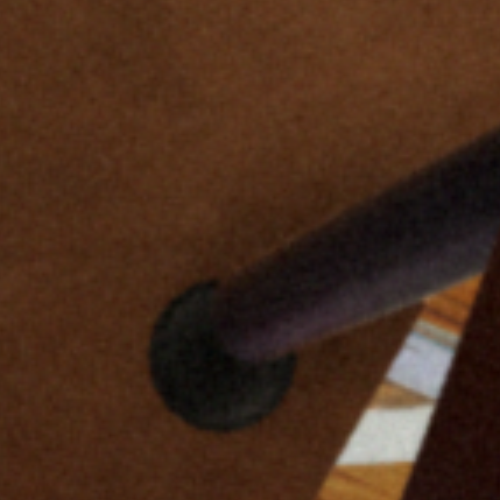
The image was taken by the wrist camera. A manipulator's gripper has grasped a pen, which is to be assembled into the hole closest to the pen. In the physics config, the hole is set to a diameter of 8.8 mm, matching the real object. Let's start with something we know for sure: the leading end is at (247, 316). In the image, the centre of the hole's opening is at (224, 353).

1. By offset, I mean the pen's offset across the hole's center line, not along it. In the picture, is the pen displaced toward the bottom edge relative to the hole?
No

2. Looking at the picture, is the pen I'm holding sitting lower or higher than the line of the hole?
higher

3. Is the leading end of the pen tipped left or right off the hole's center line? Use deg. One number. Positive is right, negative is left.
-8

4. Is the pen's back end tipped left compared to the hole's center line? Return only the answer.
No

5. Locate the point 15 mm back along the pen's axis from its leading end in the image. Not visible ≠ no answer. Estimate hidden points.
(356, 264)

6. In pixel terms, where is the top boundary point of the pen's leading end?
(253, 268)

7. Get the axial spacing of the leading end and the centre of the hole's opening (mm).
3.0

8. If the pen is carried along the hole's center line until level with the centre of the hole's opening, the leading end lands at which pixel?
(233, 327)
